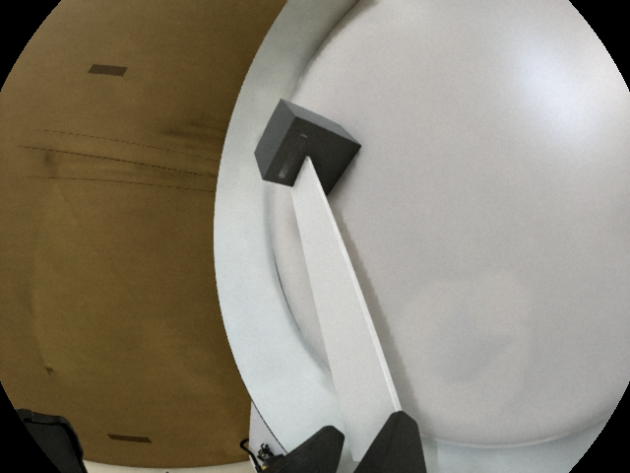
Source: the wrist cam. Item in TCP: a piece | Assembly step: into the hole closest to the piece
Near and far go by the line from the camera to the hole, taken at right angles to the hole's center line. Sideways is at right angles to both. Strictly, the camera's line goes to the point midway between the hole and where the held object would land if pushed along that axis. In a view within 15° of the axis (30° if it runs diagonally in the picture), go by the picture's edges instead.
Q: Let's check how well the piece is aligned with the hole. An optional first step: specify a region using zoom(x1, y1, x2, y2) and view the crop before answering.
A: zoom(220, 100, 440, 320)
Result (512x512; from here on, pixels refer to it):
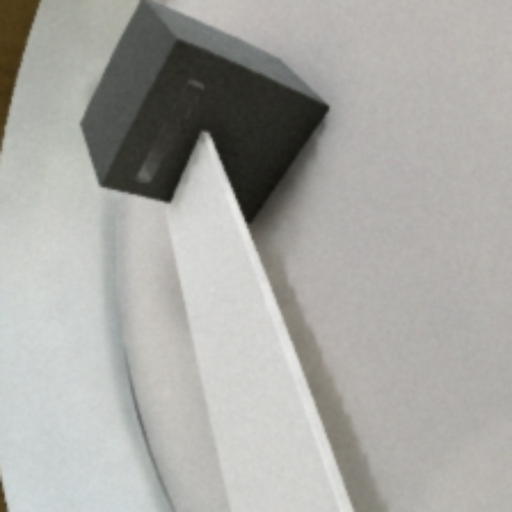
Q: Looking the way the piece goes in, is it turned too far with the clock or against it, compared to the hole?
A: Against it
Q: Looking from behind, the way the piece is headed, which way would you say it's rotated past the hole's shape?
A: Counterclockwise.
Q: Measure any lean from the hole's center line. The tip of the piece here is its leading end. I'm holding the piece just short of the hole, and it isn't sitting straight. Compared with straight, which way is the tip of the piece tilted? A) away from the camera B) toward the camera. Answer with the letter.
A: A
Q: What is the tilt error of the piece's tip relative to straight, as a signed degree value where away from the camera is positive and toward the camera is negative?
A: +9°
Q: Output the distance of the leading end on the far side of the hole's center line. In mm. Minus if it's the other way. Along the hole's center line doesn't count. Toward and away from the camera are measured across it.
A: 20
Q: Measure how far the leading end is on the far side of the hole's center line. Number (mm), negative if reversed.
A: 20
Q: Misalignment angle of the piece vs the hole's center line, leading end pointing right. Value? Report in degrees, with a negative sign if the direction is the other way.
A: 6
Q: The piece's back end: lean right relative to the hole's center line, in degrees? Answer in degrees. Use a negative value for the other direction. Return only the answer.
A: -6
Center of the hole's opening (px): [168, 133]
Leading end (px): [186, 173]
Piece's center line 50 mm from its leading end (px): [209, 251]
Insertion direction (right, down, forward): [-0.34, -0.73, 0.59]
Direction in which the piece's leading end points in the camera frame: [-0.19, -0.69, 0.70]
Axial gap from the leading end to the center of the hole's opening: 1 mm
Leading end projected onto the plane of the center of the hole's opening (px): [185, 171]
